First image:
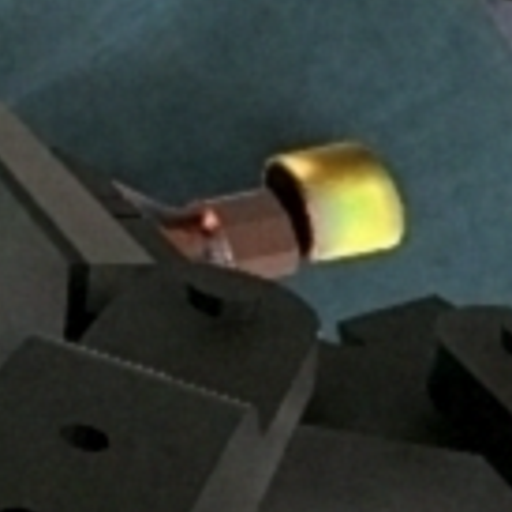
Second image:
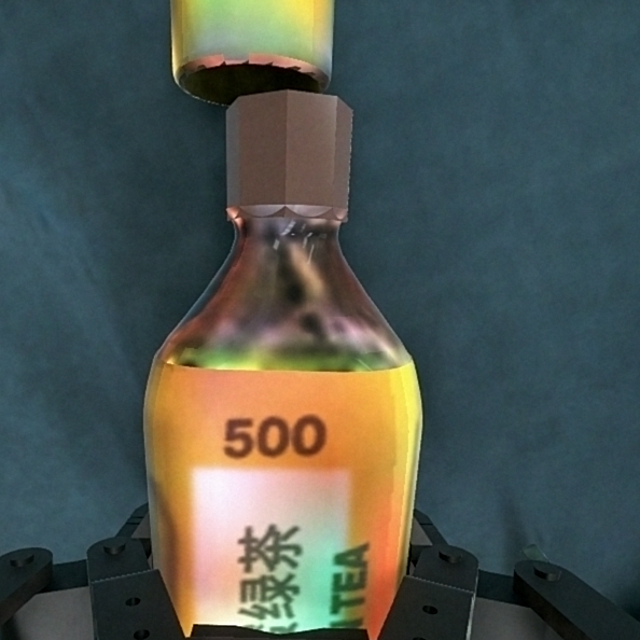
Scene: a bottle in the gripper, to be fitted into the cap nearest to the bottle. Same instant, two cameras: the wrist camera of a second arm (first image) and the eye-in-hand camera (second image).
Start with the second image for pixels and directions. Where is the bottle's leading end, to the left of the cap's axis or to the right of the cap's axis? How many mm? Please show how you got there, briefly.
Leading end at [288, 110], cap at [252, 88]
Gap along the axis ≈ 3.5 mm
Pushed straight in, it lands at [289, 92]
Its miss has a component of 36.9 px to the right
Scale that way ≈ 4.65 px/mm
Offset = 36.9 / 4.65 = 7.9 mm
=> 7.9 mm right

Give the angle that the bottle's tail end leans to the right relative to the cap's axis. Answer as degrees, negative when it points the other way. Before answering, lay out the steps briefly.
Leading end at [288, 110]
50 mm back along its center line: [284, 336]
If it were straight, that would be at [283, 336]
The difference has a component of 1.0 px to the right
At about 4.03 px/mm, that's 1.0 / 4.03 = 0.2 mm
Its tail end leans asin(0.2 / 50) = 0° that way
=> 0

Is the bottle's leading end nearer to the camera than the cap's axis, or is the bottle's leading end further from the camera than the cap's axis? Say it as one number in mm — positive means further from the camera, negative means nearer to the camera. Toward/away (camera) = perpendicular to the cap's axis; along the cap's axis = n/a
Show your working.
The second image: leading end at [288, 110], cap at [252, 88]
The first image: leading end at [275, 230], cap at [287, 209]
Let g be the gap along the axis, d the offset away from the second image's camera, and s the offset to the right in the second image
s ≈ 7.9 mm
In the second image it looks 3.9 mm out along the axis: 0.96 g + 0.27 d - 0.01 s = 3.9
In the first image it looks 5.7 mm across the axis (down is positive): -0.52 d + 0.85 s = 5.7
Solving: g = 3.6 mm, d = 2.0 mm
=> 2.0

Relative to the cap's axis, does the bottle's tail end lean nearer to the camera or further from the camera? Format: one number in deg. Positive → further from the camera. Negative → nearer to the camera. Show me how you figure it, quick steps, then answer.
If it were straight, the bottle would be seen about 76° from end-on
It's seen about 76° from end-on
Its tail end leans 76 - 76 = 0°
=> 0
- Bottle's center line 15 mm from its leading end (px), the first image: [229, 240]
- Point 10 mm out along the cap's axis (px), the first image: [256, 215]
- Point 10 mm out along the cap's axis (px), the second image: [252, 140]
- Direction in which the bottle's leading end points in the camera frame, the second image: [0.01, -0.96, -0.27]
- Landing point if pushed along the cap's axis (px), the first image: [286, 228]

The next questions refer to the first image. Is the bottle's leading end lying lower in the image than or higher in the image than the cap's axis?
Lower

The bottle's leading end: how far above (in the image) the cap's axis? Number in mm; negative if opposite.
-5.6
